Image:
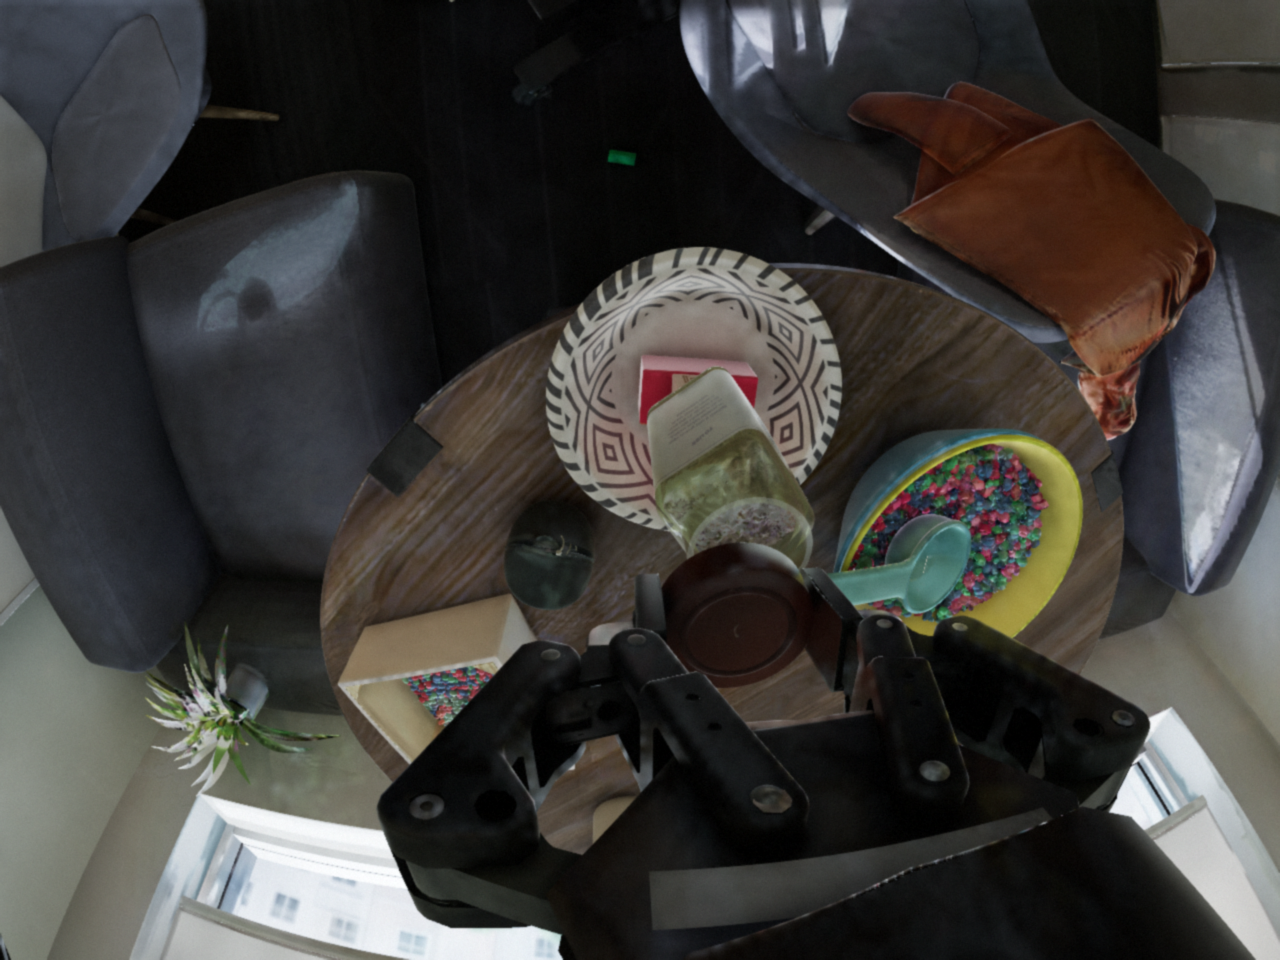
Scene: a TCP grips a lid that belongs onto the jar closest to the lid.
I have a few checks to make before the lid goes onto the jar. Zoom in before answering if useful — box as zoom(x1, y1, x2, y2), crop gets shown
zoom(590, 420, 900, 730)
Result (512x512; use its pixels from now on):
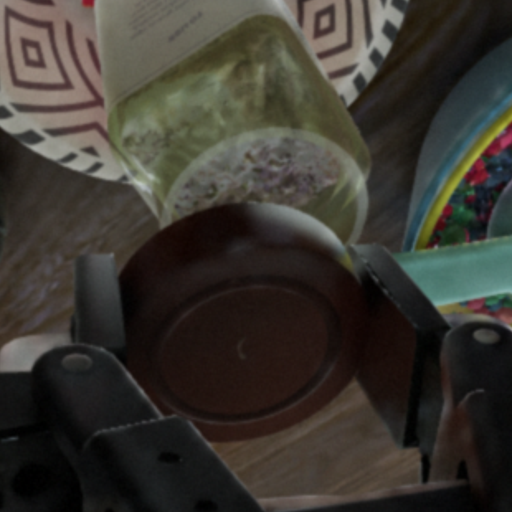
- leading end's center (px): [233, 307]
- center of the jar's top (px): [266, 219]
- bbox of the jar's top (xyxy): [160, 127, 367, 301]
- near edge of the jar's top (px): [242, 132]
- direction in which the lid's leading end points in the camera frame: [-0.04, -0.46, 0.89]
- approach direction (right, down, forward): [-0.03, -0.47, 0.88]
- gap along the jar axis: 10.6 mm
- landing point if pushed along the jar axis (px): [224, 270]
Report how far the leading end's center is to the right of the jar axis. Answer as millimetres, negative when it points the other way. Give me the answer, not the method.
-9.9
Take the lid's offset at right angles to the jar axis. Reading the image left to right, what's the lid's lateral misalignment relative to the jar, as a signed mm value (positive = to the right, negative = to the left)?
-9.9 mm
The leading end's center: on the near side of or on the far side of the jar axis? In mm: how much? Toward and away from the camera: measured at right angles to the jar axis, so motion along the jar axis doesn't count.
far side, 8.8 mm
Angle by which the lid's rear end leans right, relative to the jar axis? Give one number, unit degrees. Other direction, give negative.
1.0
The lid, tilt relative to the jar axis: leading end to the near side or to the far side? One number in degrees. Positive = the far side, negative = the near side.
0.6
